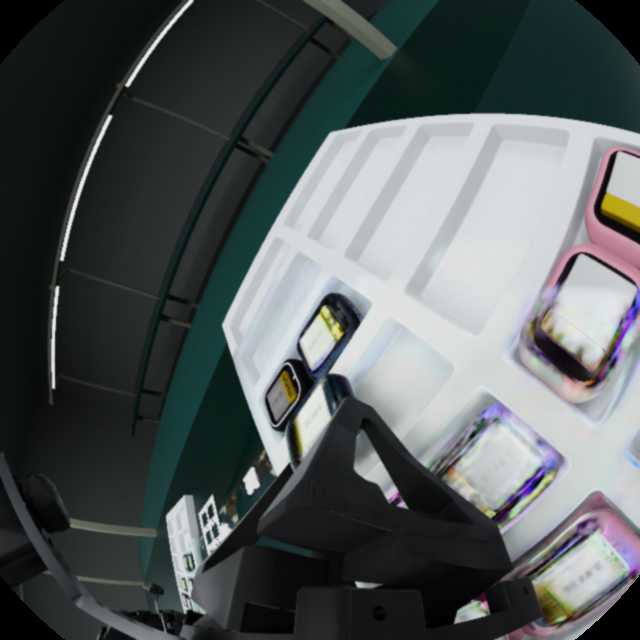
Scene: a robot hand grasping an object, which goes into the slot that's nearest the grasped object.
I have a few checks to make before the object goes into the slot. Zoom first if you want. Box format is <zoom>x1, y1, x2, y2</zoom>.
<zoom>200, 250, 560, 610</zoom>
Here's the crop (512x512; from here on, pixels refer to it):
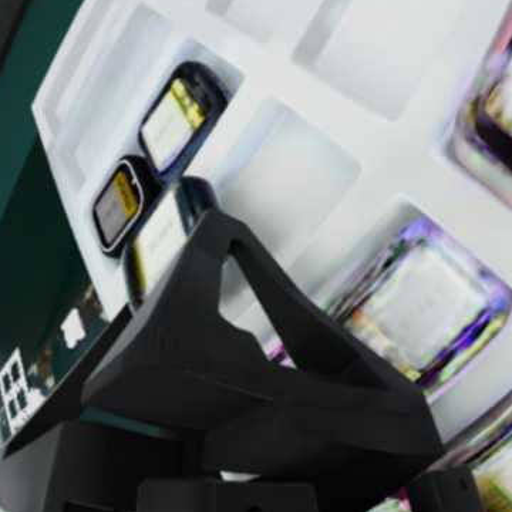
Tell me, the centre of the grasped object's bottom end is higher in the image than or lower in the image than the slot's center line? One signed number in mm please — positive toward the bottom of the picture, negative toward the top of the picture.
-0.7
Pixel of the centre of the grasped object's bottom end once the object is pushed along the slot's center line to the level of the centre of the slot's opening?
(195, 254)
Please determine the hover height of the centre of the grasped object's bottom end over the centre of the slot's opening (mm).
5.5 mm
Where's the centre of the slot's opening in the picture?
(213, 256)
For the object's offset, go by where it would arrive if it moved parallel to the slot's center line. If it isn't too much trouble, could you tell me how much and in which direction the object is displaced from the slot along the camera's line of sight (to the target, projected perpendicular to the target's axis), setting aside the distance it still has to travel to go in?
9.0 mm away from the camera
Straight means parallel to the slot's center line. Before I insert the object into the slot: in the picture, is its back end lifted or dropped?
Lifted
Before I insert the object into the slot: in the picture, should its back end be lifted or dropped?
Dropped
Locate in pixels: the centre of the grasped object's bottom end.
(184, 254)
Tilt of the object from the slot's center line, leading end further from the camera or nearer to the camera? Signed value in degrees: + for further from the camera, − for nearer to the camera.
-8.9
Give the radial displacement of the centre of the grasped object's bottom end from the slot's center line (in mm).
9.0 mm
